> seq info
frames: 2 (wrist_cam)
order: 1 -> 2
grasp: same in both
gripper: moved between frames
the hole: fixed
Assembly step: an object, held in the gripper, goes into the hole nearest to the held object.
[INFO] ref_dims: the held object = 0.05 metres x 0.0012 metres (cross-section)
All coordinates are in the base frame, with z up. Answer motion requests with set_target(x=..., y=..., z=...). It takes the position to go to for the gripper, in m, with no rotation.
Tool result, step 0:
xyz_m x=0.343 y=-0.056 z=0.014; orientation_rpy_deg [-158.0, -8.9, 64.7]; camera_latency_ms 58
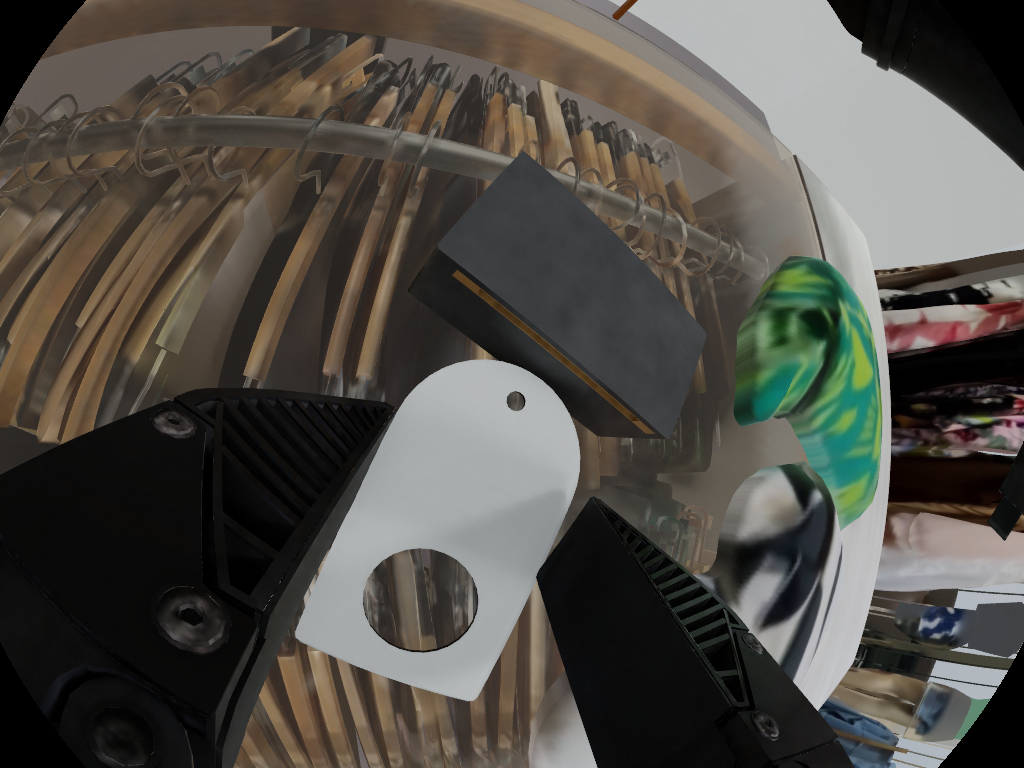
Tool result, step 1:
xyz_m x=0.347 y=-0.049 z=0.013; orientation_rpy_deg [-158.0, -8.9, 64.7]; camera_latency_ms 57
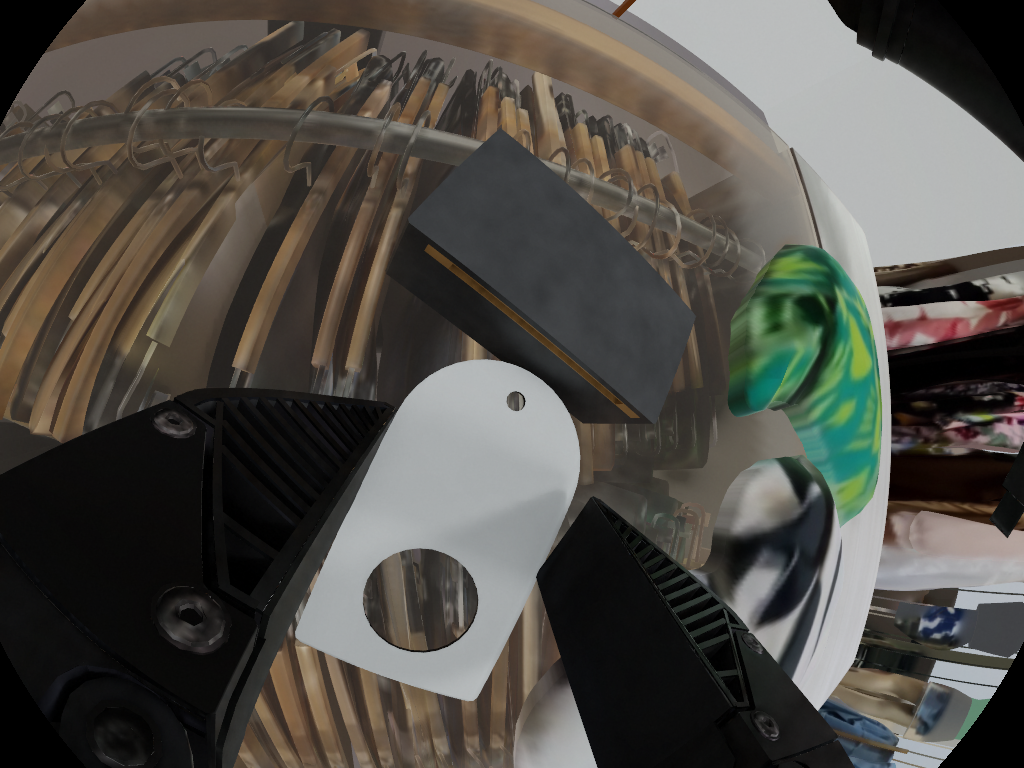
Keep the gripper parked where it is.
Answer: set_target(x=0.347, y=-0.049, z=0.013)
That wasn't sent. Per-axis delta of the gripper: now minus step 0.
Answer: x=0.004 y=0.007 z=-0.001
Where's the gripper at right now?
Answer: x=0.347 y=-0.049 z=0.013
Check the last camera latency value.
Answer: 57 ms
